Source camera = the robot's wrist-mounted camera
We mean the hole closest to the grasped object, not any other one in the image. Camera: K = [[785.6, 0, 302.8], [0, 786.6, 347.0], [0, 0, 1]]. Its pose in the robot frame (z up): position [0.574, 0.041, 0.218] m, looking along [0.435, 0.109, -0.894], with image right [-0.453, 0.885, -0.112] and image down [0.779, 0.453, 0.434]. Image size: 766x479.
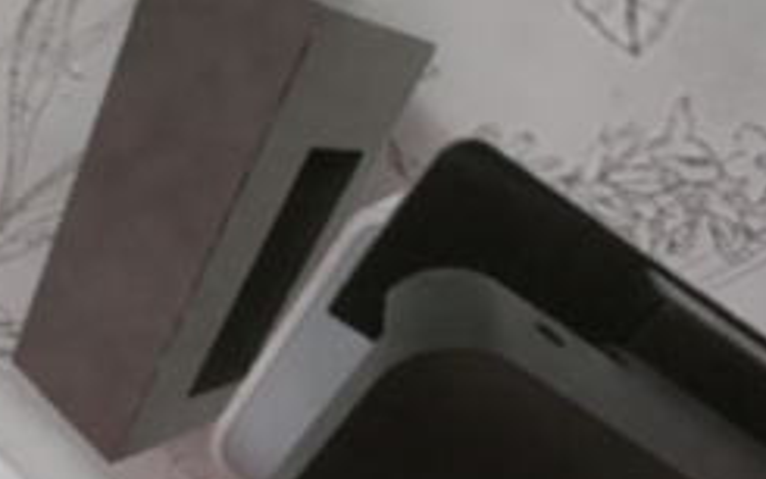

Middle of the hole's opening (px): (272, 279)
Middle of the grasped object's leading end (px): (294, 319)
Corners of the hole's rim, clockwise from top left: (310, 147), (366, 150), (243, 379), (185, 400)
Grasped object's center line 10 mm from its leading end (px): (334, 350)
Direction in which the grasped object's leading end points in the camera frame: [-0.78, -0.61, 0.12]
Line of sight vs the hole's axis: 65 deg
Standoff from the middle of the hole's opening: 18.0 mm
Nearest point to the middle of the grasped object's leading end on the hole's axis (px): (329, 326)
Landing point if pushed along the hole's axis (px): (233, 268)
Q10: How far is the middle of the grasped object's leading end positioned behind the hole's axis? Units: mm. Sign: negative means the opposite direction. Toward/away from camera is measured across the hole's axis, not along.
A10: -18.6
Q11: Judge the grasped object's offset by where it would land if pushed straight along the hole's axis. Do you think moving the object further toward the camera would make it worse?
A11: Yes
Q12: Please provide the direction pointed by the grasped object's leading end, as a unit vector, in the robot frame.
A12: [-0.07, -0.96, -0.29]
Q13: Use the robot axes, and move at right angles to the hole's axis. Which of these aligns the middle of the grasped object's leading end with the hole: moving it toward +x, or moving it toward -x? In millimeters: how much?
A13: 4.8 mm +x
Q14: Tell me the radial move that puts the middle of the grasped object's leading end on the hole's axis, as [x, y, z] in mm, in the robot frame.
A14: [4.8, 9.0, -16.0]
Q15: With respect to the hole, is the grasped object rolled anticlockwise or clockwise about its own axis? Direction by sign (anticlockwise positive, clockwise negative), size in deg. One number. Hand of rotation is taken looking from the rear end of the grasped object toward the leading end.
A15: -1
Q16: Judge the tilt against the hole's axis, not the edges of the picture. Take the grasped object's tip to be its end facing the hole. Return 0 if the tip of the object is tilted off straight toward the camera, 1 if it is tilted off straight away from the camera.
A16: 0
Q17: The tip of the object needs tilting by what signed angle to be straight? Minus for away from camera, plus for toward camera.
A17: -13°
